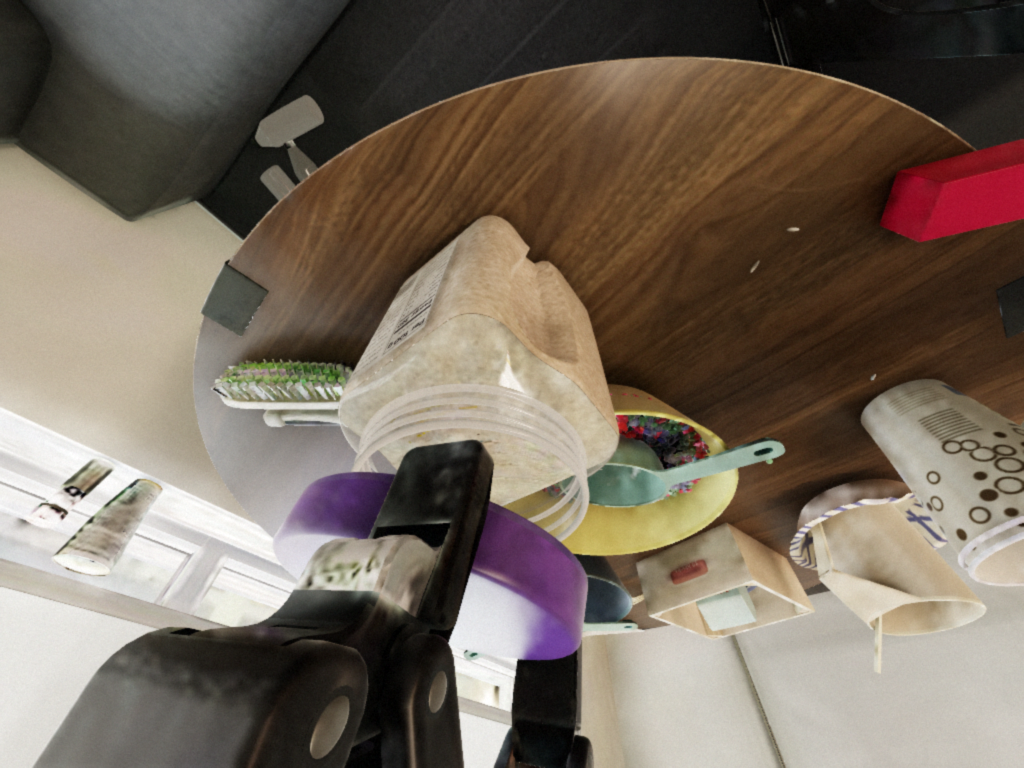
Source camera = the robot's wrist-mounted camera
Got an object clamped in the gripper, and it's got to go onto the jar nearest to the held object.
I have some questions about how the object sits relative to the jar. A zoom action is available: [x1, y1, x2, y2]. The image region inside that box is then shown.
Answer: [180, 238, 710, 768]
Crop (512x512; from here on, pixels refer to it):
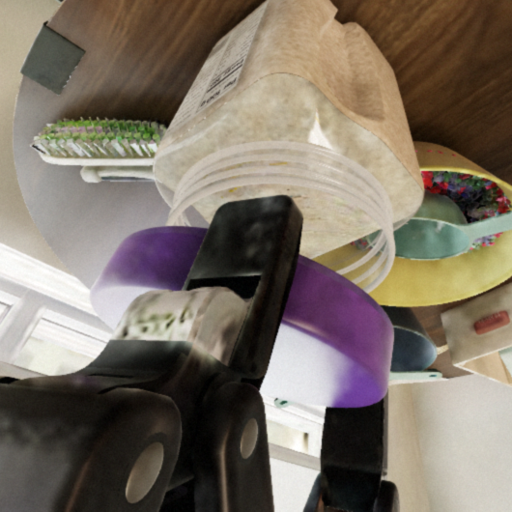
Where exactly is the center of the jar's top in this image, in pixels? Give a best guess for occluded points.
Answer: (279, 261)
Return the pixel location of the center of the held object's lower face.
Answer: (251, 306)
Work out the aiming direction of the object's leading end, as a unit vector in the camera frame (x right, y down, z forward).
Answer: [0.23, -0.68, 0.70]
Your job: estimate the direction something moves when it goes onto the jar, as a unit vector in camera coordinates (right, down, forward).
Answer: [0.02, -0.64, 0.77]
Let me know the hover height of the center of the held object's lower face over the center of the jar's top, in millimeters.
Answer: 17.6
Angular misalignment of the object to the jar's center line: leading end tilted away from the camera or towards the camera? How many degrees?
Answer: 6° towards
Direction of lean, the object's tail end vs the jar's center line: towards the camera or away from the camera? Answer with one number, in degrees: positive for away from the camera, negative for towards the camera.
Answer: 6
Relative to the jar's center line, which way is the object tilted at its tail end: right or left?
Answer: left
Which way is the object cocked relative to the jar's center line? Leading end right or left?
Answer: right
